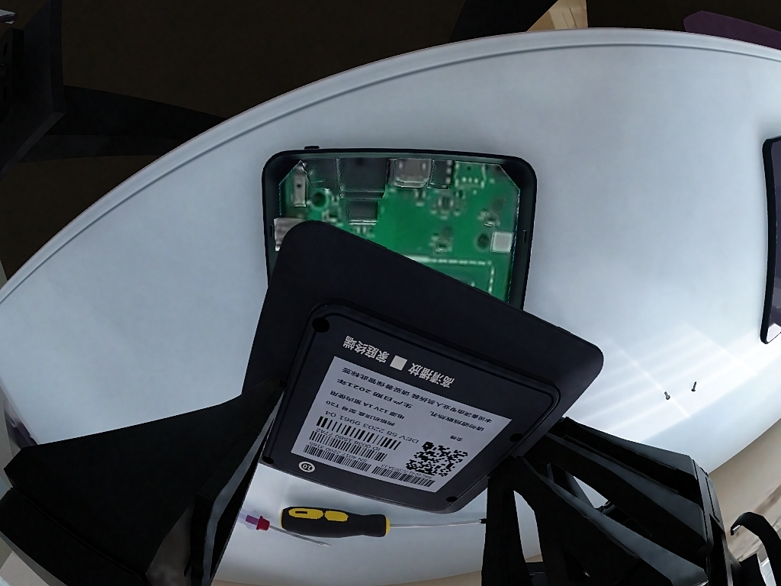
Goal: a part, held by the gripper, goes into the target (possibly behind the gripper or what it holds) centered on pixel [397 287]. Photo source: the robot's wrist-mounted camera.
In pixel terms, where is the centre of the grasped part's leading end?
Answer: (399, 414)

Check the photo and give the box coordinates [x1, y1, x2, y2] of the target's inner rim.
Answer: [263, 155, 535, 394]

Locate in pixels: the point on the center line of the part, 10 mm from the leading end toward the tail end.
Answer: (398, 436)

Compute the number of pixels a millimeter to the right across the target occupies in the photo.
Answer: 2.5

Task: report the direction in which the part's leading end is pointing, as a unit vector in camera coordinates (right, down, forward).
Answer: [0.04, -0.45, 0.89]

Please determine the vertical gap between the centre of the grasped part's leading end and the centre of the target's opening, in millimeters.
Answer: 39.2 mm

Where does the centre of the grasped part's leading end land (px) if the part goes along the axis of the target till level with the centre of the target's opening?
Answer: (398, 358)

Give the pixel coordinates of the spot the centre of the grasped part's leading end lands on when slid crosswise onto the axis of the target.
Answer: (399, 328)

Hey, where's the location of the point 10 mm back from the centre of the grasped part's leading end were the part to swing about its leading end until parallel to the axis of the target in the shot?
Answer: (399, 433)

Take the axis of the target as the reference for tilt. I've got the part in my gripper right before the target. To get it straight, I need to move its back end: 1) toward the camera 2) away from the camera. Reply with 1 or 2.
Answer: 1

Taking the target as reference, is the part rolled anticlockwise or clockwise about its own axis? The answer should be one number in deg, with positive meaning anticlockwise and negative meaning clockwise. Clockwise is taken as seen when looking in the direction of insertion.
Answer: -23

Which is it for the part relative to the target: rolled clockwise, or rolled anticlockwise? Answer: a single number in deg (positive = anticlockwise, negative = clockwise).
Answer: -23

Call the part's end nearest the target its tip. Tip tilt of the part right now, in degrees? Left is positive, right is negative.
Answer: -2°

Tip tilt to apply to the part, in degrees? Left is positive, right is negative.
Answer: +2°

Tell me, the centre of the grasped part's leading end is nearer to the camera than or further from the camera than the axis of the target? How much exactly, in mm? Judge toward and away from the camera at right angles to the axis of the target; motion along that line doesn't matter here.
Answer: further, 33.1 mm
